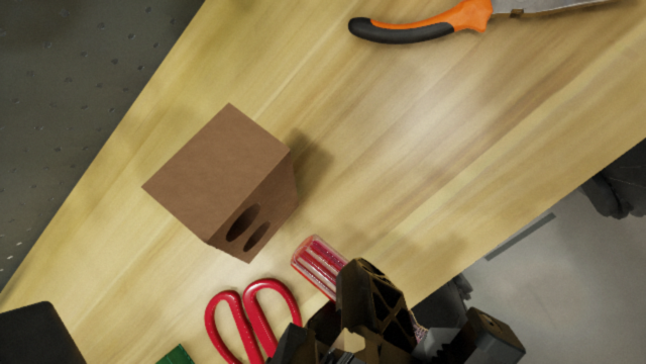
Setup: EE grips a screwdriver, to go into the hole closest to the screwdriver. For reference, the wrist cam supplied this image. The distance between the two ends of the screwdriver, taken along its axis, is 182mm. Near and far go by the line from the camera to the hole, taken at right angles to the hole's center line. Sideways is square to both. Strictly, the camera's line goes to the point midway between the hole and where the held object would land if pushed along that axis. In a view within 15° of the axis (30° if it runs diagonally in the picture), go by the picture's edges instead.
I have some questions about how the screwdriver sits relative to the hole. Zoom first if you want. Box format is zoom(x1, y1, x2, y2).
zoom(150, 110, 340, 300)
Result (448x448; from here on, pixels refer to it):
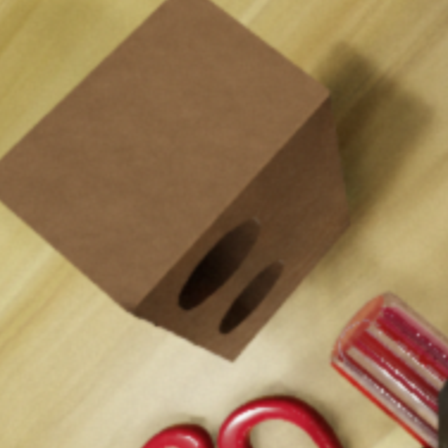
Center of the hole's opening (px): (221, 263)
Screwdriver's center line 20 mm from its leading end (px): (424, 380)
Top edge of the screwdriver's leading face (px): (385, 287)
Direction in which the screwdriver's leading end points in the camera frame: [-0.77, -0.56, 0.30]
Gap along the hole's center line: 32.3 mm
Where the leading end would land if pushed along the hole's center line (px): (250, 237)

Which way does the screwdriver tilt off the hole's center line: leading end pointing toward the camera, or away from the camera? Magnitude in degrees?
Away, 7°

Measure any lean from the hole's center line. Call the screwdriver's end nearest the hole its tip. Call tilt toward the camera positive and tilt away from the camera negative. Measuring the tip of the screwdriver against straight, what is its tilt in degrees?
-7°

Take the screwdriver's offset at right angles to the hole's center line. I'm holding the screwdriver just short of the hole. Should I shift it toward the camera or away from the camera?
I should shift it toward the camera.
